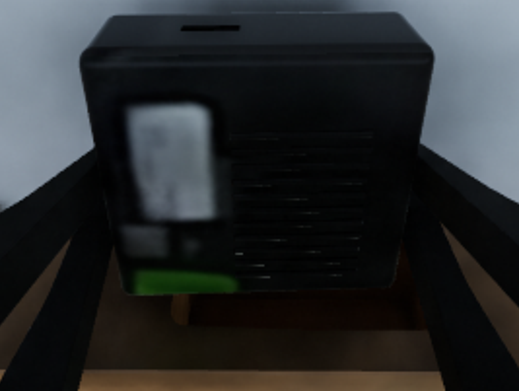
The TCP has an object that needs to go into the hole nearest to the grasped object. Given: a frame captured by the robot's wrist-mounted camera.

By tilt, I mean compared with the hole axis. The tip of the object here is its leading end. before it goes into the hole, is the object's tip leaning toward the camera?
yes

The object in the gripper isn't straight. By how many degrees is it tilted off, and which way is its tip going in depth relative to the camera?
5°, tip toward the camera

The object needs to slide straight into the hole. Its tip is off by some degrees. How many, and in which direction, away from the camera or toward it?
5 degrees, toward the camera.

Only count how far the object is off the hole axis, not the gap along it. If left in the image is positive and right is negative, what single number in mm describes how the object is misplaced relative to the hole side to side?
+15.6 mm

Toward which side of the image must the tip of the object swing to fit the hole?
Left
